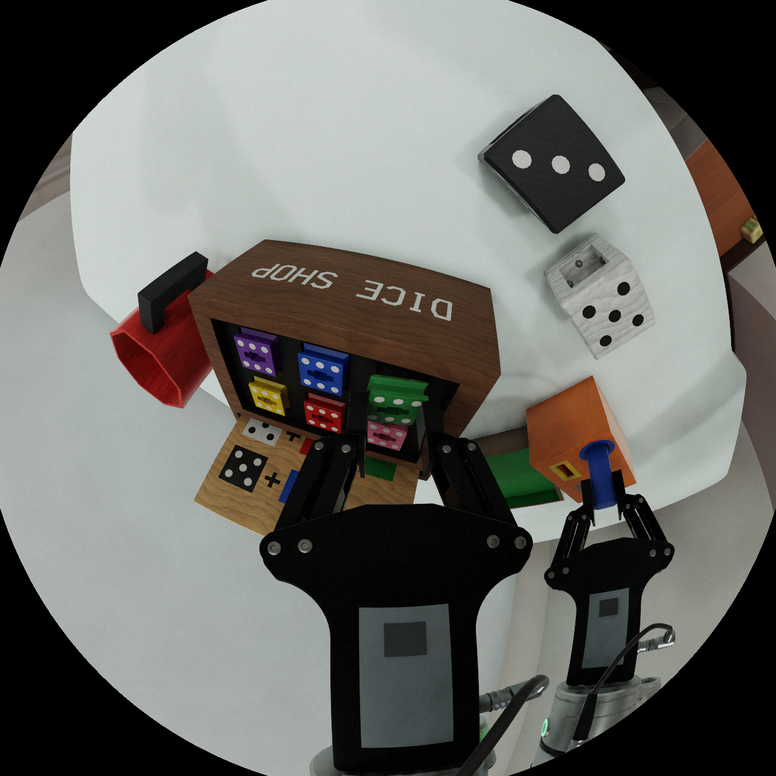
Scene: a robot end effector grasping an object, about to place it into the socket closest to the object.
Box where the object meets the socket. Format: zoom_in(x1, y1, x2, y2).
zoom_in(320, 270, 480, 430)
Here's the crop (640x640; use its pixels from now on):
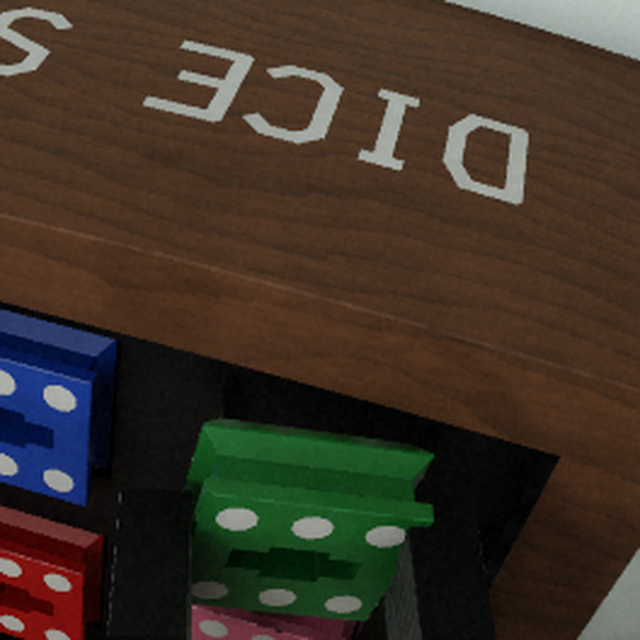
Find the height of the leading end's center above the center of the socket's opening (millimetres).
13
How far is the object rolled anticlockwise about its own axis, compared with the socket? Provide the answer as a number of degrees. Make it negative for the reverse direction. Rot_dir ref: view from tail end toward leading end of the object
-5
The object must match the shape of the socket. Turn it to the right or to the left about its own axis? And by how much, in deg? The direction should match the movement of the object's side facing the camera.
5 degrees left
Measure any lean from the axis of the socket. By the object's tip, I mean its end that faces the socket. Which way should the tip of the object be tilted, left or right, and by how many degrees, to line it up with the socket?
Right, 14 degrees
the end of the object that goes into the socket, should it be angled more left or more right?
right
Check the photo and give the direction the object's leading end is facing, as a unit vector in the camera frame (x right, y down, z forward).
[0.00, -0.83, 0.56]
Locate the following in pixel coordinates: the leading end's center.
[292, 483]
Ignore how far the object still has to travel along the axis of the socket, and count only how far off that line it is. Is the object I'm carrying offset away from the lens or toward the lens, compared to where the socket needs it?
It's offset toward the lens.
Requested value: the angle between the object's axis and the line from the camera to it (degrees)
57
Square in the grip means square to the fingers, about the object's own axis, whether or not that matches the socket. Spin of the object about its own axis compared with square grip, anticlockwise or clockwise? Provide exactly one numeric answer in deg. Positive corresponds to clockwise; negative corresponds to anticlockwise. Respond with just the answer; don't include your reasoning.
10
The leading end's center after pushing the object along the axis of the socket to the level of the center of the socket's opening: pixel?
[314, 409]
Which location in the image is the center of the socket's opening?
[314, 471]
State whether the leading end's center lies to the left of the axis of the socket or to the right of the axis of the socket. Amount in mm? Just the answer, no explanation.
2 mm left
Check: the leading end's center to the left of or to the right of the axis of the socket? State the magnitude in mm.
2 mm left
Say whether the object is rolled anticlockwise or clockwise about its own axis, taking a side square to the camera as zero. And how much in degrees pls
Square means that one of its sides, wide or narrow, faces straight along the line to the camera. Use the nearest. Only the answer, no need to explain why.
14 degrees clockwise
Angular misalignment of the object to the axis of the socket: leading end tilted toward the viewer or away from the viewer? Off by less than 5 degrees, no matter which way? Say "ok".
Toward
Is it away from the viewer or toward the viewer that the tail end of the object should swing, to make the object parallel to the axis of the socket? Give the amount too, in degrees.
6 degrees toward
